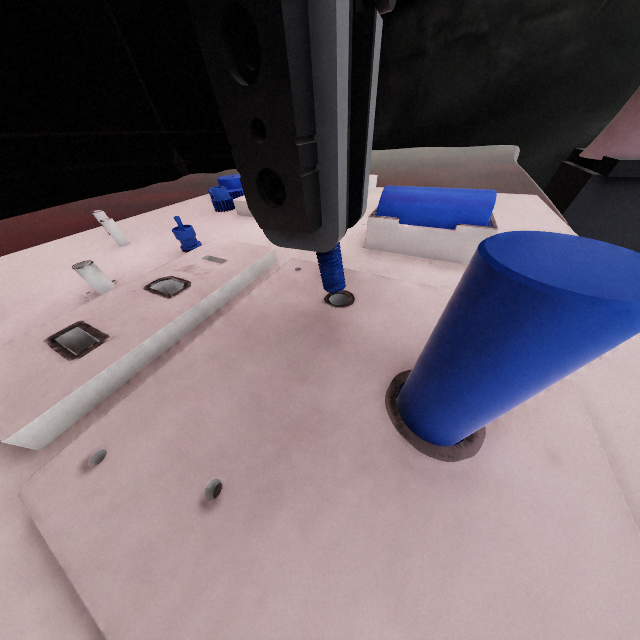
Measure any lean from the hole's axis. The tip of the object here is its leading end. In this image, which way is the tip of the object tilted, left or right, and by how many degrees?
Right, 9.3 degrees
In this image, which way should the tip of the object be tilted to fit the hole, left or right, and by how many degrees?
Left, 9.3 degrees
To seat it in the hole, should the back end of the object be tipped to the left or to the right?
right
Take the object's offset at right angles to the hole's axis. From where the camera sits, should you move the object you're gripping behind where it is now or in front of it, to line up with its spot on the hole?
Behind
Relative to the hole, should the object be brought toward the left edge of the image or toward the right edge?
It should be brought toward the right edge.
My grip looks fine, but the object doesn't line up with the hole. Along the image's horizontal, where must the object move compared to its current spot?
To the right of it.
